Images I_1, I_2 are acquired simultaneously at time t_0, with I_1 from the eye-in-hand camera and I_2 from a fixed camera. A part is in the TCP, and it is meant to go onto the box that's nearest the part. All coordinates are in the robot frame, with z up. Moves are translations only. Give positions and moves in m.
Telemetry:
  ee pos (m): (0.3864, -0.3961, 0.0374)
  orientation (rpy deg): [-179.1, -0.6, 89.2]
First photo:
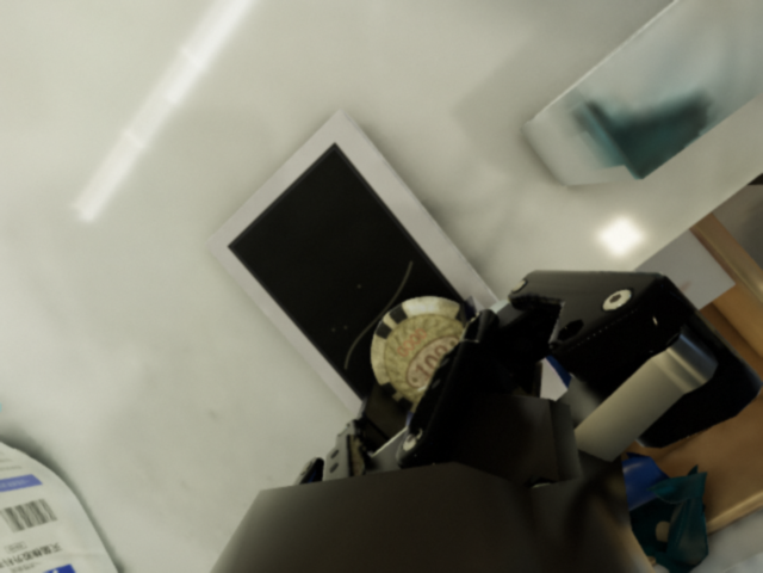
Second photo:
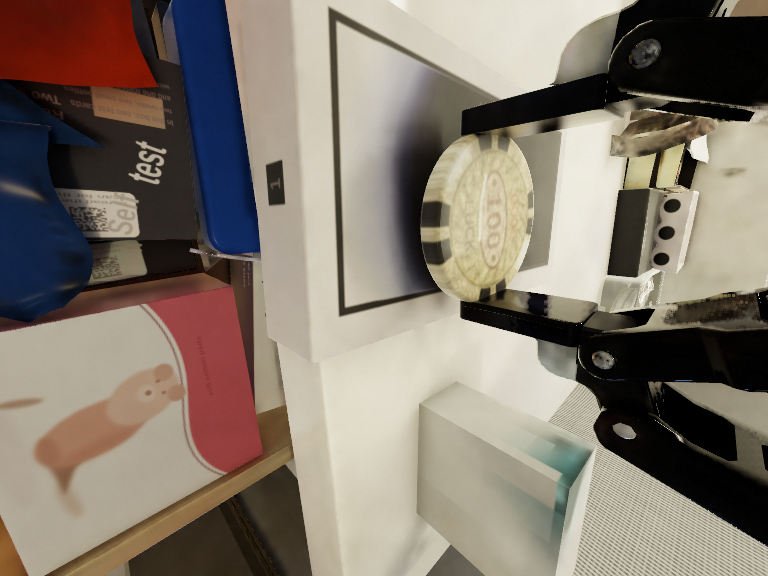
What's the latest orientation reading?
[-179.1, -0.6, 89.2]
